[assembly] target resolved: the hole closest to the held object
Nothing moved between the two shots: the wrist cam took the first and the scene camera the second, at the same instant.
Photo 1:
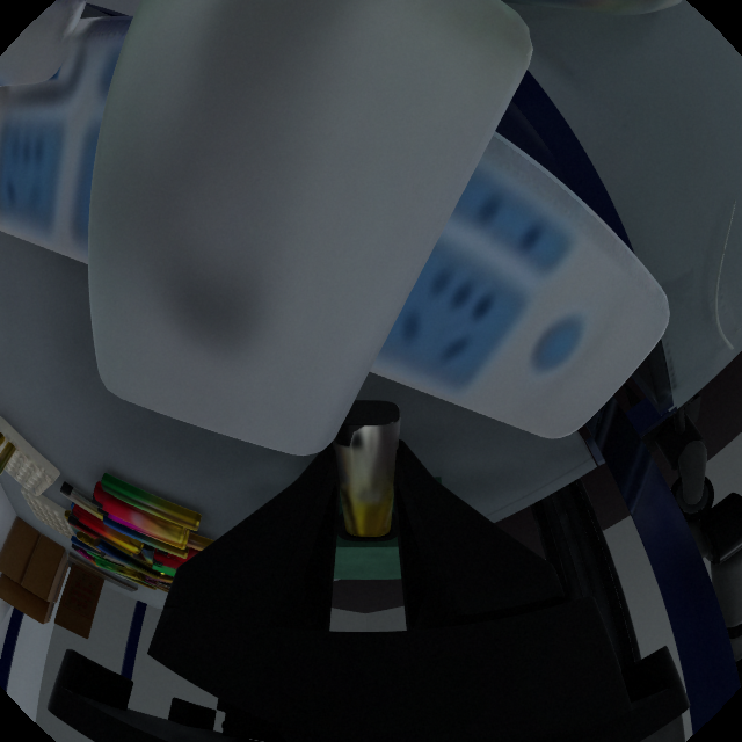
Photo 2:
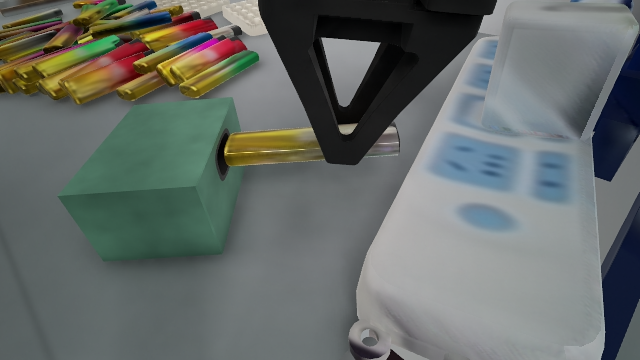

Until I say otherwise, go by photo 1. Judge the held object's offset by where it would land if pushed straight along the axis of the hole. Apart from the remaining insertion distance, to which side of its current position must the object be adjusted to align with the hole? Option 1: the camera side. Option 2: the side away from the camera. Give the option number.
2
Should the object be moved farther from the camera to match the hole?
Yes
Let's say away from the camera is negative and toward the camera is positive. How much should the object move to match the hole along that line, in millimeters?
-2.7 mm
